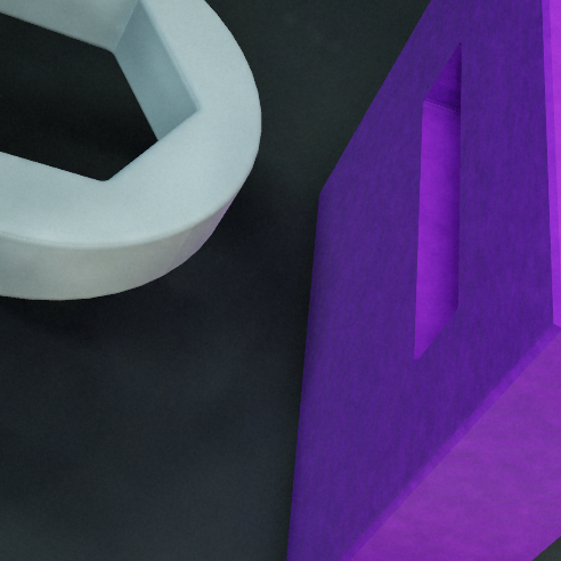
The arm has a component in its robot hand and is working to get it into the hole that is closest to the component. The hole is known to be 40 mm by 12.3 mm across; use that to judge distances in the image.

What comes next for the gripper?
Tilt the component's rear end 3 degrees down in the image and 3 degrees farther from the camera, pivoting on its leading end. Move the component 2.5 mm up in the image and 14.1 mm farther from the camera. Then guide it straight in.
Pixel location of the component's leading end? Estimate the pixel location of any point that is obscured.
(245, 162)
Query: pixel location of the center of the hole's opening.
(438, 195)
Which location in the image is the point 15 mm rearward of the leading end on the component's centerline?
(82, 108)
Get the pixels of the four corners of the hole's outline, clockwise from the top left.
(461, 39), (458, 308), (413, 365), (423, 102)
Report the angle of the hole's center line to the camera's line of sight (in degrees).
73
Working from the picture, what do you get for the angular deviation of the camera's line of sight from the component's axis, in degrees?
78
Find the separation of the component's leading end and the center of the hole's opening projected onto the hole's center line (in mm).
23.7
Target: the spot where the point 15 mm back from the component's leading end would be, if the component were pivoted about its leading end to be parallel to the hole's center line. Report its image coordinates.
(79, 114)
